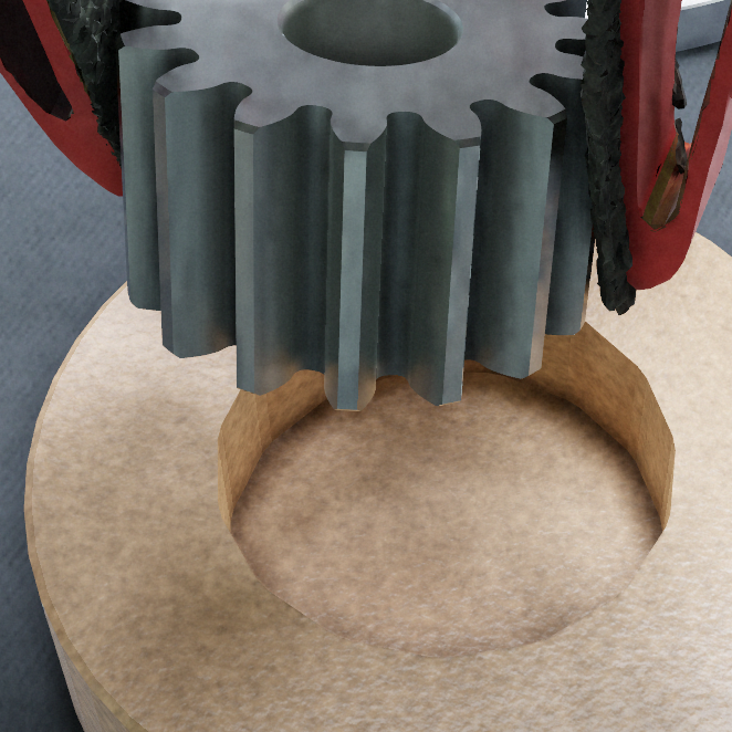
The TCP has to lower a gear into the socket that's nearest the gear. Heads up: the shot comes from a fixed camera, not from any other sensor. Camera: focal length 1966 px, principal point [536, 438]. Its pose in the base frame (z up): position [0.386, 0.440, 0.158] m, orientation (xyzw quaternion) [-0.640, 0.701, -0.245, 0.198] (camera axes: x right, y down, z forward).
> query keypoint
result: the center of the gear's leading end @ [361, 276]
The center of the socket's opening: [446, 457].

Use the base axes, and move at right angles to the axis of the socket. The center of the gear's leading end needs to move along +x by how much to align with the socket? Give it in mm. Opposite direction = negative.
-1.1
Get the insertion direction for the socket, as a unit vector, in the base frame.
[0.00, 0.00, -1.00]
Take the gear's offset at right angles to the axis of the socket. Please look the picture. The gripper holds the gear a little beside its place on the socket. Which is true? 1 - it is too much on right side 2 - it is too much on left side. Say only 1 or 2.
2
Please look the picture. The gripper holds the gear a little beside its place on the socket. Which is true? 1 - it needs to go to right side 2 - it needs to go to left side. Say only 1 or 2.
1
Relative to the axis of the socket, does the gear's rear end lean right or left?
right
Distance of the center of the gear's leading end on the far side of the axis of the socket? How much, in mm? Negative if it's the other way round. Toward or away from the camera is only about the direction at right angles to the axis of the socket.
0.8
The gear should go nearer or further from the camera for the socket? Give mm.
Nearer, 0.8 mm.
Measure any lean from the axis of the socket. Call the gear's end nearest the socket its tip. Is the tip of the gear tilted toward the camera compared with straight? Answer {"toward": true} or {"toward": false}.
{"toward": true}
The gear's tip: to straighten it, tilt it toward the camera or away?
Away, by 16°.
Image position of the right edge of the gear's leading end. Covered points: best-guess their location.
[590, 284]
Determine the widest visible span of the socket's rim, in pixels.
457 px
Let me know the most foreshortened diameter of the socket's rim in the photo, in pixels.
369 px
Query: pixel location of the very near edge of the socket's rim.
[454, 657]
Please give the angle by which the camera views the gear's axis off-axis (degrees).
57°
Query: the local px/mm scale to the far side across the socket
7.8
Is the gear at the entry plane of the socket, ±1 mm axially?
no
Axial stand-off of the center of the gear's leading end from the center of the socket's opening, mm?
27.5 mm
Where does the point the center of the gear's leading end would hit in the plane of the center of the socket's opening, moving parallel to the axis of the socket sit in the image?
[370, 453]
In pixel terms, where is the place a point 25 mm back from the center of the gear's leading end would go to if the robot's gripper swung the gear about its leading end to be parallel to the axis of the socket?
[350, 73]
